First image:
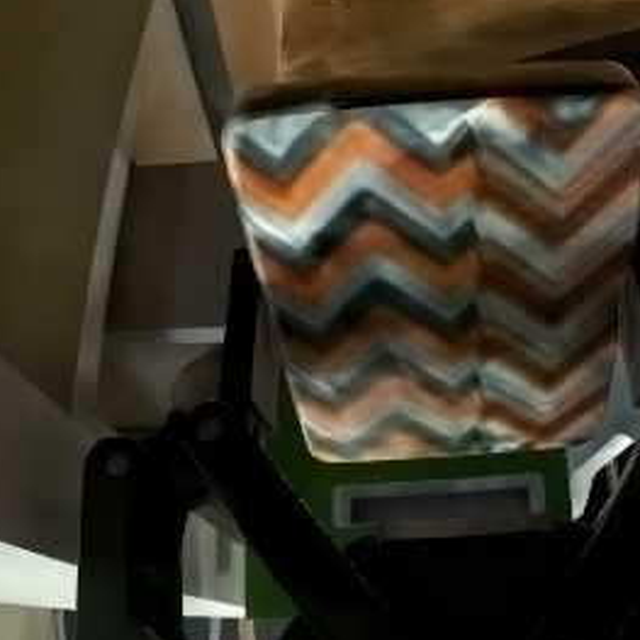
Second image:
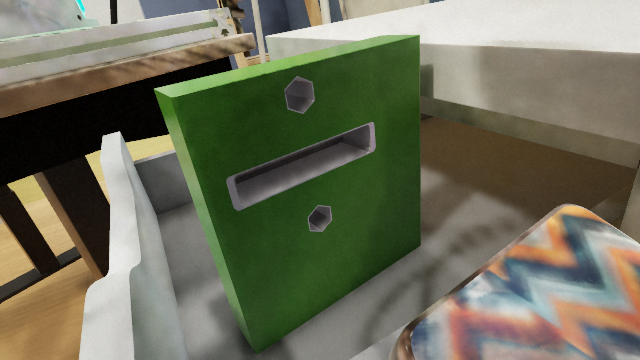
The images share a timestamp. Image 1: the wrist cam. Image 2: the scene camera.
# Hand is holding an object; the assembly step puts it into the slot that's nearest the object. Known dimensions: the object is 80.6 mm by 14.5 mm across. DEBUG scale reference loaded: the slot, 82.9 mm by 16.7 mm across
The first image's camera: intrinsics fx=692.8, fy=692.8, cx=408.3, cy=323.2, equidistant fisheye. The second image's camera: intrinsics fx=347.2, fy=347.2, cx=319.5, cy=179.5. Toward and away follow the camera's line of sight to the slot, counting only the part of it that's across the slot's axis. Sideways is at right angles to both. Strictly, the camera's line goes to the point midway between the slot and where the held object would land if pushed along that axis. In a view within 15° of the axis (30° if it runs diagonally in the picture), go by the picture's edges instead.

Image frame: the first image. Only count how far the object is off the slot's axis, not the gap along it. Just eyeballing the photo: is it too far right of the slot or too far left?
It's too far right.
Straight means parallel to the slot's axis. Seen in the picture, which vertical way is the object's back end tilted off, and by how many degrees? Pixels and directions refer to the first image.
Up, 22°
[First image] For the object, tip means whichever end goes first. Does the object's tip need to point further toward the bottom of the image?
No
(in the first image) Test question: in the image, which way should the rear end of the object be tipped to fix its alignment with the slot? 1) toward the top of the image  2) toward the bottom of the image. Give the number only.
2
